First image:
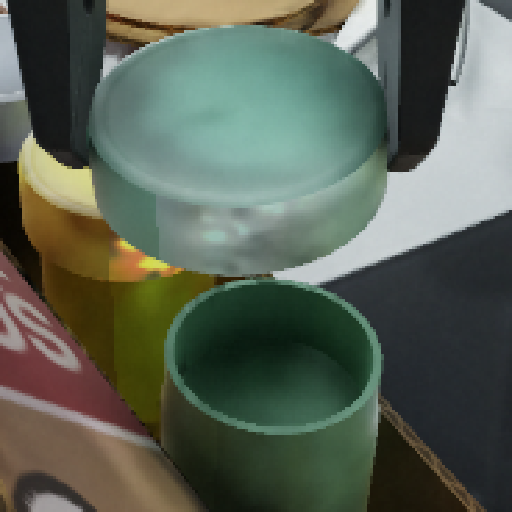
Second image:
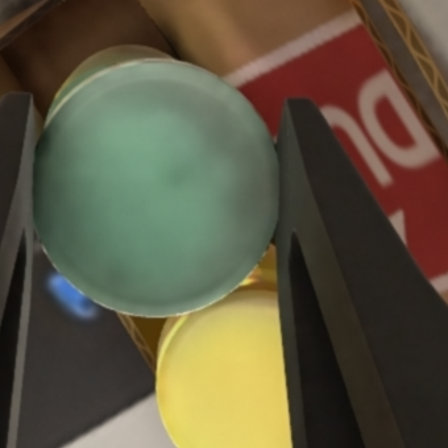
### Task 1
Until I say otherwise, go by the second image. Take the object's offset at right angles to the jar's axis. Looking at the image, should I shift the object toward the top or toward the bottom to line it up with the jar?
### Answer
Shift it toward the bottom of the image.
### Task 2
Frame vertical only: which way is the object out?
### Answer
Toward the top
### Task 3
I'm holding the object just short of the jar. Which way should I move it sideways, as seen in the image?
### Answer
Left.
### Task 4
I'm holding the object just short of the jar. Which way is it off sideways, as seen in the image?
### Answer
Right.
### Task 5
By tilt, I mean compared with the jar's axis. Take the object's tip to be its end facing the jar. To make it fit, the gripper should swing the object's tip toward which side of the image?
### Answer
Right
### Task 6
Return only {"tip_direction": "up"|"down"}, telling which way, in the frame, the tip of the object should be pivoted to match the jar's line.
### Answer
{"tip_direction": "up"}
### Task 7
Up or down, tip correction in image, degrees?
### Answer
Up 3.8°
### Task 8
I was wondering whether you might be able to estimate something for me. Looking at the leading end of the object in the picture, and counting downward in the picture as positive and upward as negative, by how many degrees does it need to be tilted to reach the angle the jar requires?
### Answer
-3.8°
